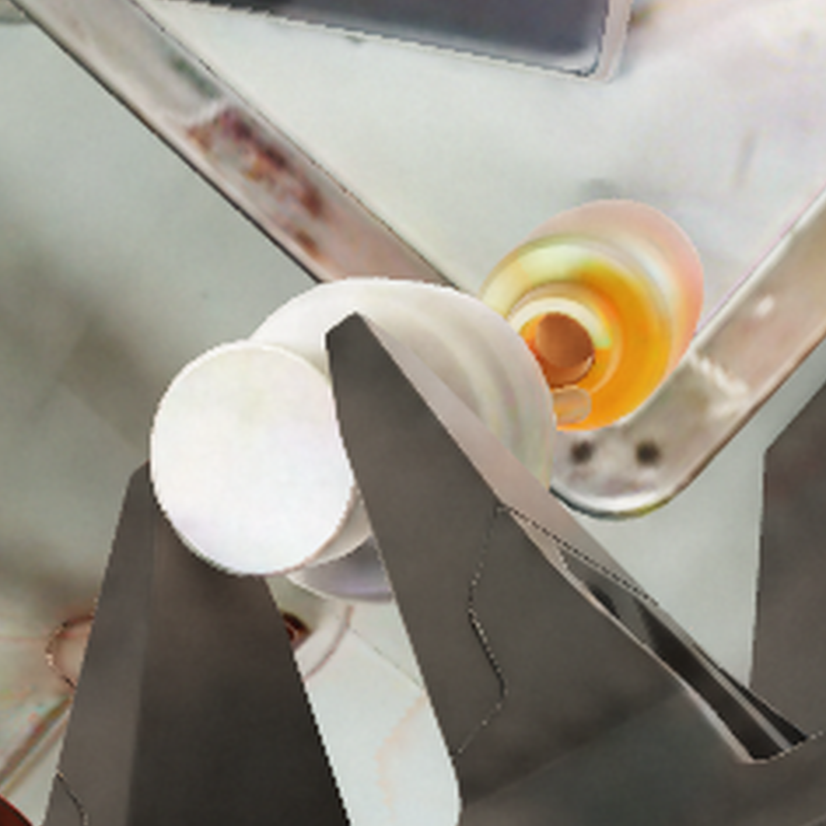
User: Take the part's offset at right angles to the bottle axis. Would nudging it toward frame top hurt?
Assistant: No
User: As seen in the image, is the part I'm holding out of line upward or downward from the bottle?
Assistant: downward
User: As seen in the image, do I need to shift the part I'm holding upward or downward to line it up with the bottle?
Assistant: upward
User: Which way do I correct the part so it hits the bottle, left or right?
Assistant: left
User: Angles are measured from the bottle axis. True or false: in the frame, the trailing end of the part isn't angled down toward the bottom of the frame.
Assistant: True
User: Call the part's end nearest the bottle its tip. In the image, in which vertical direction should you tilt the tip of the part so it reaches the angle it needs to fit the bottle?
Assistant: Up
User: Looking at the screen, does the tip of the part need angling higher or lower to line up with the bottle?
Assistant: Higher
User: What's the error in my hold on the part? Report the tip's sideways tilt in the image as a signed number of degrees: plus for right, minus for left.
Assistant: 6°
